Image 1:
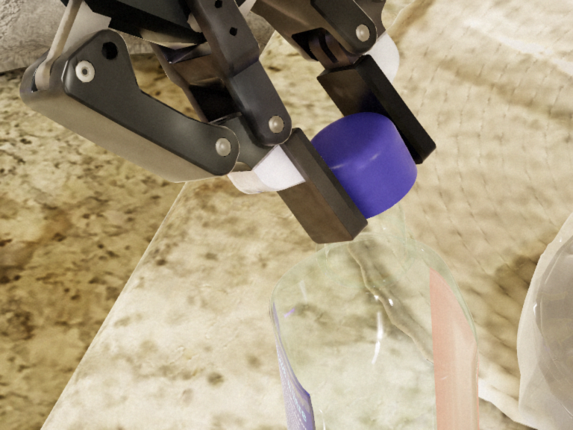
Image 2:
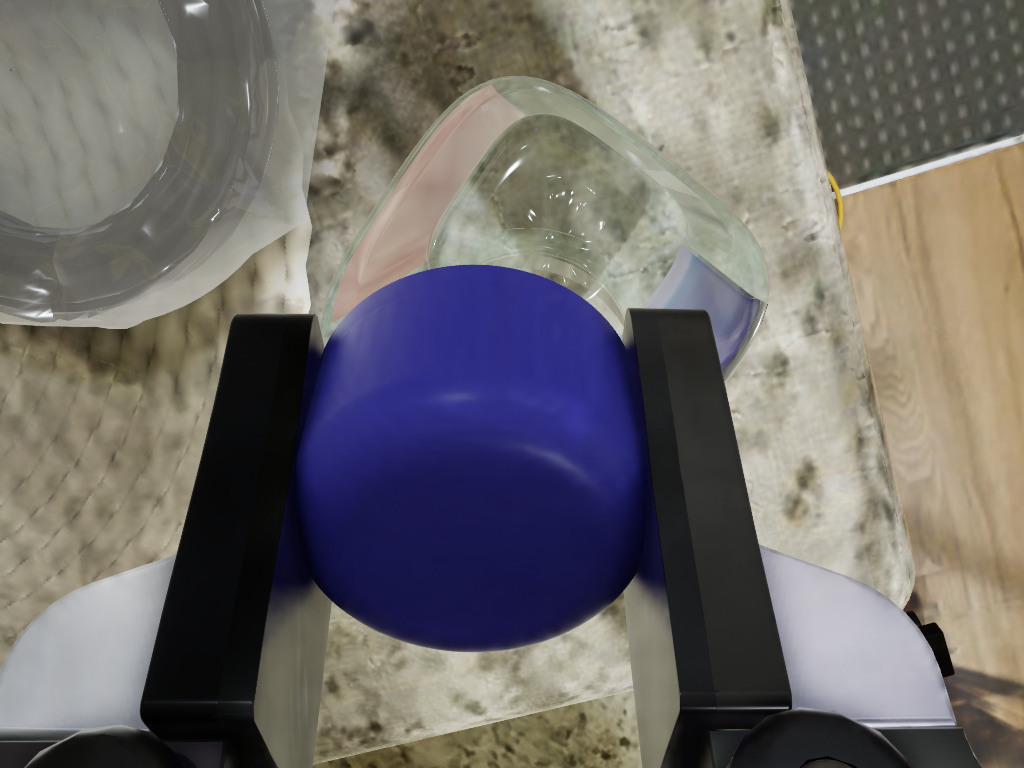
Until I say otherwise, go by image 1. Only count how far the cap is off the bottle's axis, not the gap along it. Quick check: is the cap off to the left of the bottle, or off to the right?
It's off to the right.
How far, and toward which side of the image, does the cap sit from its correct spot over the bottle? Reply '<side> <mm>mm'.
right 3mm
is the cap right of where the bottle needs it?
yes
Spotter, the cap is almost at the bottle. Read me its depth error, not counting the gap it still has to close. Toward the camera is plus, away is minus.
-3 mm
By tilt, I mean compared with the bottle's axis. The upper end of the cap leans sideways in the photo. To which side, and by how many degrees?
Left, 20°
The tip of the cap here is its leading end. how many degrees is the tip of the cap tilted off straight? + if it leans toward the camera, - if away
+11°
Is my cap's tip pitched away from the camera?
No.
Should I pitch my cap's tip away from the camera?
Yes.
